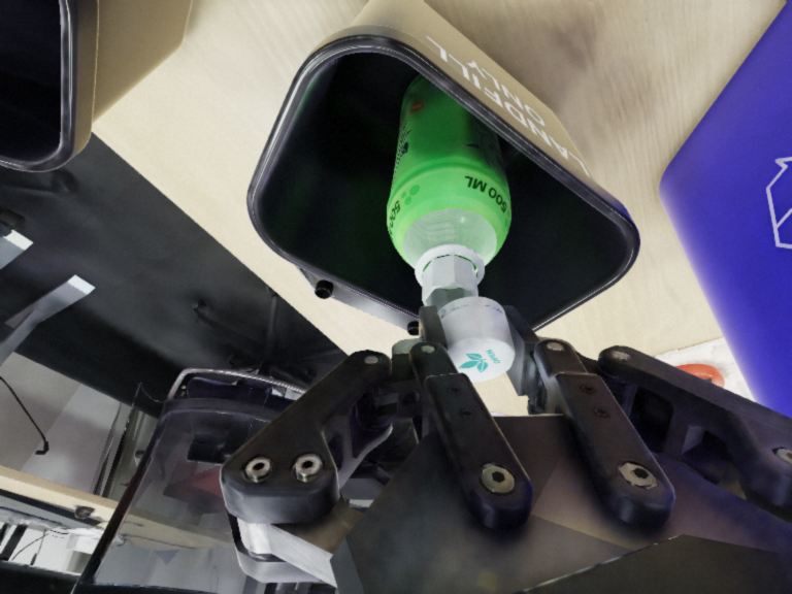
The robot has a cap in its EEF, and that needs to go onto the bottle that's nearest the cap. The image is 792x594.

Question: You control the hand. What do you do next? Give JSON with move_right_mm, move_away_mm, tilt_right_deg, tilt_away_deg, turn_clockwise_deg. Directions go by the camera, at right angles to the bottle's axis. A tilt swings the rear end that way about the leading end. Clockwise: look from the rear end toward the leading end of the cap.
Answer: {"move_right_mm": -7.2, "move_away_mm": -1.8, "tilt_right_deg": -5, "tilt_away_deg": 1, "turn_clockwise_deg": 0}
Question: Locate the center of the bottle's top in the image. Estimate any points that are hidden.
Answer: (450, 302)
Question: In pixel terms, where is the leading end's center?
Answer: (468, 320)
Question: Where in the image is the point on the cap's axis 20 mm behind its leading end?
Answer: (476, 360)
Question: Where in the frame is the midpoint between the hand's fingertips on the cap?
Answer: (465, 325)
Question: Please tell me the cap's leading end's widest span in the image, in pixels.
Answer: 72 px
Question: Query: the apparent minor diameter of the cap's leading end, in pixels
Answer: 46 px
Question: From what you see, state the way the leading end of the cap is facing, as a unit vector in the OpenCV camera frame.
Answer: [-0.02, -0.71, 0.70]
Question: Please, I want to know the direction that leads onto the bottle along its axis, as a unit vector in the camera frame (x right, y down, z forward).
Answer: [0.07, -0.73, 0.67]
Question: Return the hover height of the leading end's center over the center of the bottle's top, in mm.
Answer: 9 mm
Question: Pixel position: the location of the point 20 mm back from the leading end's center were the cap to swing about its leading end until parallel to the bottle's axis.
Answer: (471, 361)
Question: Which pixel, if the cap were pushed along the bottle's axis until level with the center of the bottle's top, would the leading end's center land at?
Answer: (467, 304)
